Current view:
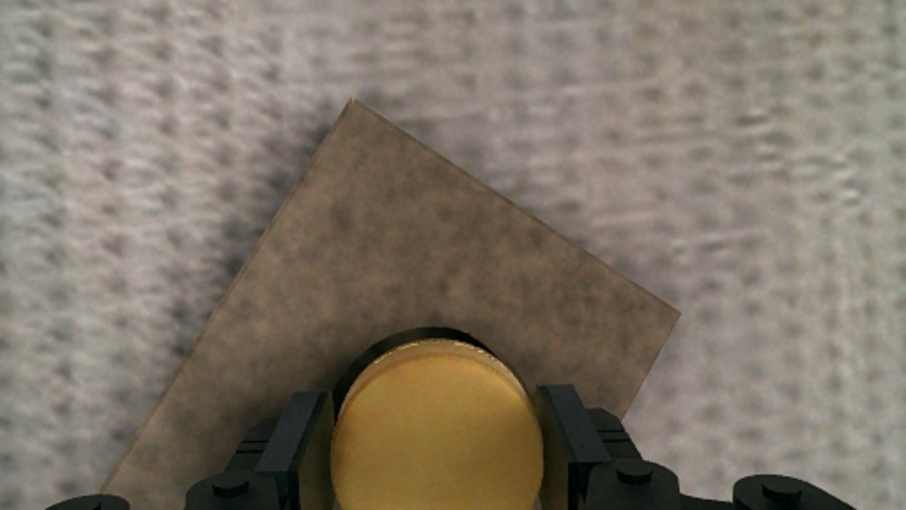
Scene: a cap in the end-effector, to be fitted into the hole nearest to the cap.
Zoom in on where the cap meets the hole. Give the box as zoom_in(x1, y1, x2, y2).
zoom_in(190, 100, 600, 510)
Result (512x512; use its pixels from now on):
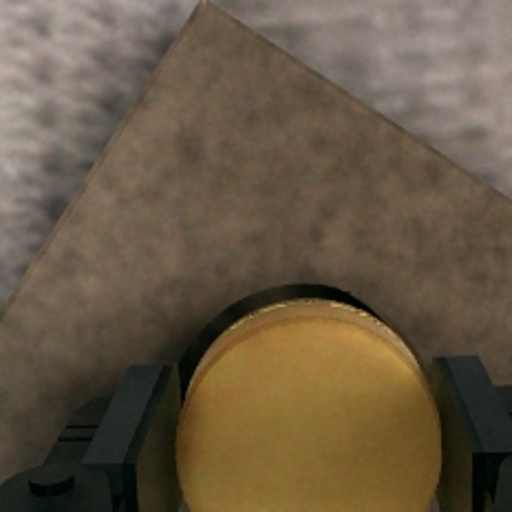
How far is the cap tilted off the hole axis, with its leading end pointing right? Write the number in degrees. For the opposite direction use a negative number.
+10
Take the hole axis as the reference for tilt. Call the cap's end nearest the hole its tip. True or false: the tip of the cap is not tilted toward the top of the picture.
False
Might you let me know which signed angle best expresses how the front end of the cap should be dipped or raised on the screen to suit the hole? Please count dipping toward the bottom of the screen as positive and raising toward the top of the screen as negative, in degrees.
+4°
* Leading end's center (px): (308, 421)
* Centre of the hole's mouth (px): (302, 421)
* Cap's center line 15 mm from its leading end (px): (309, 447)
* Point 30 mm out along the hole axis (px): (343, 462)
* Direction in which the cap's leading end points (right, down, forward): [-0.04, -0.03, 1.00]
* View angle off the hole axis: 15 degrees
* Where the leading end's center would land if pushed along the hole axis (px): (303, 416)
